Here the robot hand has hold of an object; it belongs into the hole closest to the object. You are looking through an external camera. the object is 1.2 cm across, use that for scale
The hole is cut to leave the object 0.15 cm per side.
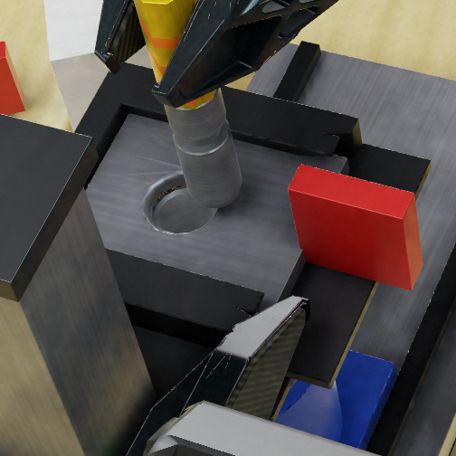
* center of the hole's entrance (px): (182, 201)
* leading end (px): (216, 190)
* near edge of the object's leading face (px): (221, 209)
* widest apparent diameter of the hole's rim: 75 px
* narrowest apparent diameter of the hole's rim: 59 px
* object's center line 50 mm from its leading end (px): (176, 36)
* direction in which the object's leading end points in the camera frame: [0.18, 0.57, 0.80]
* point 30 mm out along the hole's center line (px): (158, 115)
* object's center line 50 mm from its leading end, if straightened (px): (177, 39)
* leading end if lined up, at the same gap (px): (181, 197)
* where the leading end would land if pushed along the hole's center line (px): (217, 194)
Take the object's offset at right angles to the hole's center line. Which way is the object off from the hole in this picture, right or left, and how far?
Right, 7.8 mm
